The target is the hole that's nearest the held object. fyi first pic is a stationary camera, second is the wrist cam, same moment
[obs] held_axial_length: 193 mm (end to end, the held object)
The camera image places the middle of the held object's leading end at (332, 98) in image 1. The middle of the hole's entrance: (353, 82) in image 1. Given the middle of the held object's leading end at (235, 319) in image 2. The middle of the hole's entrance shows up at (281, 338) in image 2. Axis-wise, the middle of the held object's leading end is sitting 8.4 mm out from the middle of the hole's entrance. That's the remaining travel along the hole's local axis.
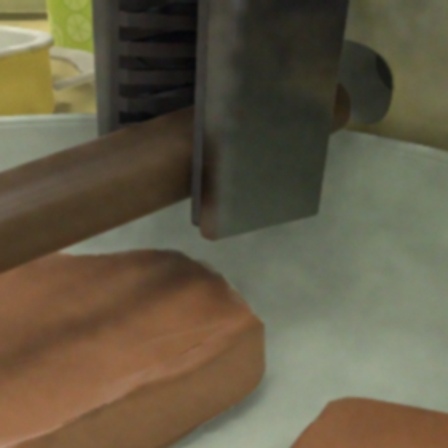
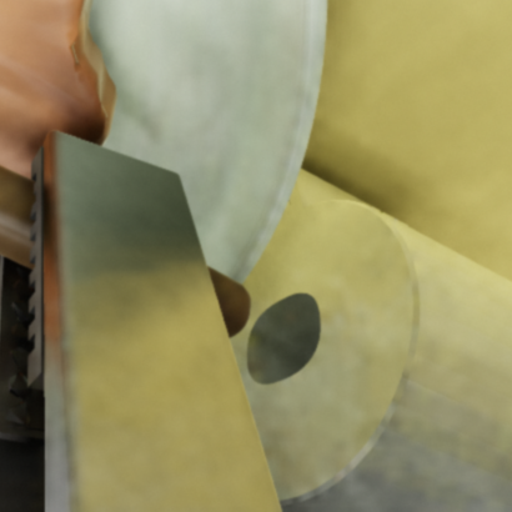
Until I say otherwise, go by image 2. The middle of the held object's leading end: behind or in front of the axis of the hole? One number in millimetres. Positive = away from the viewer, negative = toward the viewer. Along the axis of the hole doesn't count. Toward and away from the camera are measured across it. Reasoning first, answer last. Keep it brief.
Image 2: leading end at (235, 319), hole at (281, 338)
Image 1: leading end at (332, 98), hole at (353, 82)
Let g be the gap along the axis, d the offset away from image 2's camera, and s the offset downward in image 2
s ≈ 0.2 mm
In image 2 it looks 7.8 mm out along the axis: 0.82 g + 0.58 d = 7.8
In image 1 it looks 1.6 mm across the axis (down is positive): 0.92 d - 0.38 s = 1.6
Solving: g = 8.2 mm, d = 1.8 mm
Final answer: 1.8
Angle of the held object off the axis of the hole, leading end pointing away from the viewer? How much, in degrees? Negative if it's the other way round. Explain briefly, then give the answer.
Leading end at (235, 319)
30 mm back along its center line: (82, 250)
If it were straight, that would be at (82, 251)
The difference has a component of 0.2 px away from the viewer
At about 1.62 px/mm, that's 0.2 / 1.62 = 0.1 mm
Its rear end leans asin(0.1 / 30) = 0° that way
Final answer: 0
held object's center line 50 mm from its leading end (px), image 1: (103, 181)
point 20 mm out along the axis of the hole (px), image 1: (283, 105)
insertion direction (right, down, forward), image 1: [0.62, -0.37, 0.70]
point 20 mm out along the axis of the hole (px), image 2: (183, 295)
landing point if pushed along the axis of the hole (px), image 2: (274, 336)
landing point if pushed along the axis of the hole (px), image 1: (359, 89)
